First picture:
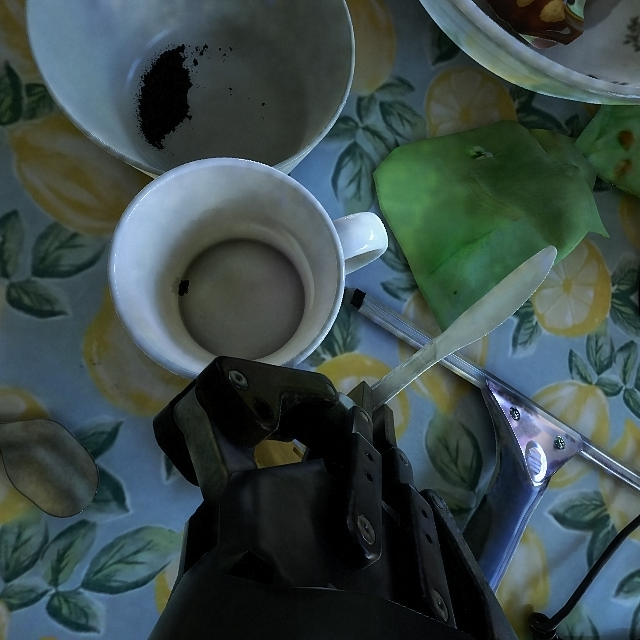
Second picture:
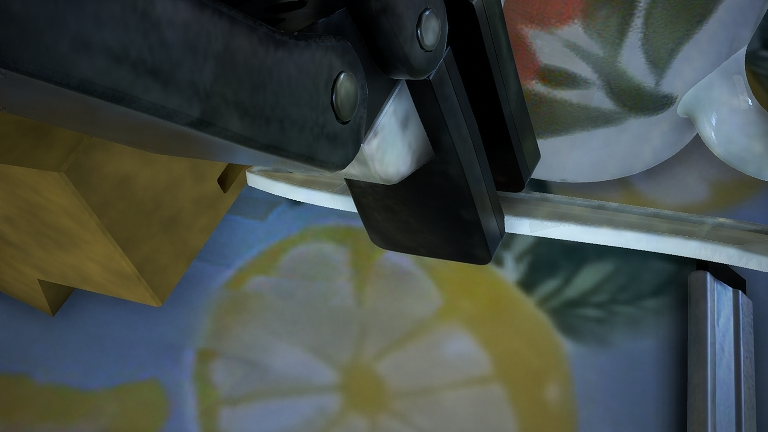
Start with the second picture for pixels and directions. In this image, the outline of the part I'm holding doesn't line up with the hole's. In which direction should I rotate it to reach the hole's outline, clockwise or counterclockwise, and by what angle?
Counterclockwise, 25°.

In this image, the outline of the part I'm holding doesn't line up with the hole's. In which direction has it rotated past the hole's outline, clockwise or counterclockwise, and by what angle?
Clockwise, 25°.

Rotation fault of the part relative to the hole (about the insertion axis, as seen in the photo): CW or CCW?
CW

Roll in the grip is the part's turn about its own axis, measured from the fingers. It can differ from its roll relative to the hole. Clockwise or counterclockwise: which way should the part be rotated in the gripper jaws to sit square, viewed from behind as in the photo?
Counterclockwise

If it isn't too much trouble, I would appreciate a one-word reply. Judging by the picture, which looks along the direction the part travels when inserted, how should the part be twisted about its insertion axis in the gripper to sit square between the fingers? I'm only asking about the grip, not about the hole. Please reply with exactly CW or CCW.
CCW

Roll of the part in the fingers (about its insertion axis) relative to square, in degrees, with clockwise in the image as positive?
25°

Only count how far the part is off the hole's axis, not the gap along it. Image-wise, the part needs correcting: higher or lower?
Higher

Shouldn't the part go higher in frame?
Yes

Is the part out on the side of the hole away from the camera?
Yes

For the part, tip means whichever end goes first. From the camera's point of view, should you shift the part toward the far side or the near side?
The near side
